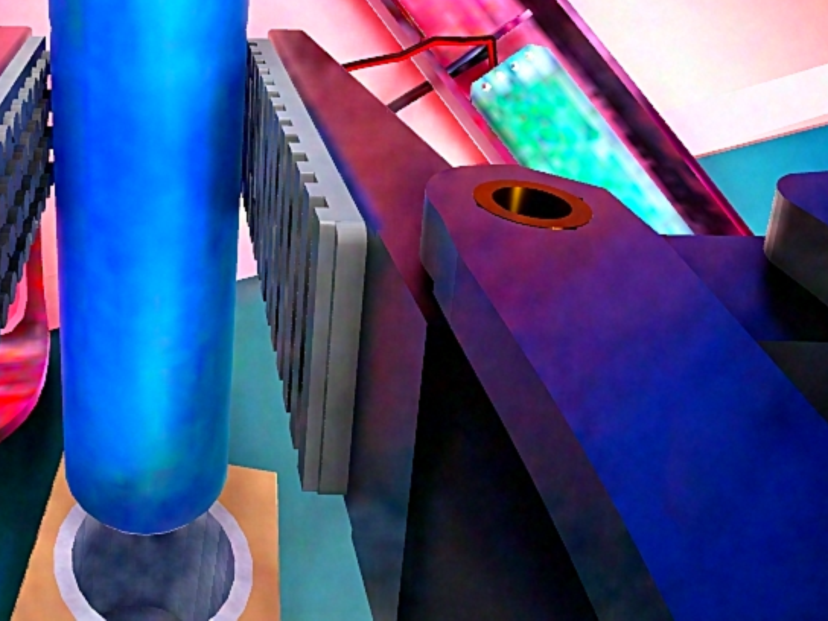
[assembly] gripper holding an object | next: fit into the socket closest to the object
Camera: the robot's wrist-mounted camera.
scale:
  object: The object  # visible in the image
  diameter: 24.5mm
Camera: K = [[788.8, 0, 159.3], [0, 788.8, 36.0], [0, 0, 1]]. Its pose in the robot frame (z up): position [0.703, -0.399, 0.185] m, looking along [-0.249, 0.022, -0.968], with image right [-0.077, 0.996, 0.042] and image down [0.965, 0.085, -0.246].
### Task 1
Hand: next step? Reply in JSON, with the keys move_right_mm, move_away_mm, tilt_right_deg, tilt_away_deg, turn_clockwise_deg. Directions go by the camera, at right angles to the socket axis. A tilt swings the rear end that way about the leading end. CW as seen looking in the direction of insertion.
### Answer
{"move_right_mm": 2.5, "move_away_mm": -0.4, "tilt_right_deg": 4, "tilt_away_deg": 3, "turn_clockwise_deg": 0}

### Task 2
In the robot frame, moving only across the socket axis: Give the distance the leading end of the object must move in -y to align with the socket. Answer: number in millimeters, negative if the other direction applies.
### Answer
-2.5

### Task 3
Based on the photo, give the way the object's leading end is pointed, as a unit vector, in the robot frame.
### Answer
[0.84, 0.08, -0.54]

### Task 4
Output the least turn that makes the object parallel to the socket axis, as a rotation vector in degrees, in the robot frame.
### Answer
[-2, -3, -4]

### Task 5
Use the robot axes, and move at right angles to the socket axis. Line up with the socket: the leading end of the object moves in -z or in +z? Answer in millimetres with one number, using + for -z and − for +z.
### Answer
-0.5
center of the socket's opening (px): (153, 555)
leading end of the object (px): (146, 470)
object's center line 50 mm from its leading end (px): (147, 176)
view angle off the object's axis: 43°
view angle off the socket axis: 41°
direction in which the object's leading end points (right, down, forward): [-0.01, 0.95, 0.31]
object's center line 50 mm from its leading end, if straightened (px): (177, 170)
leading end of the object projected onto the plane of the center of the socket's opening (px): (138, 550)
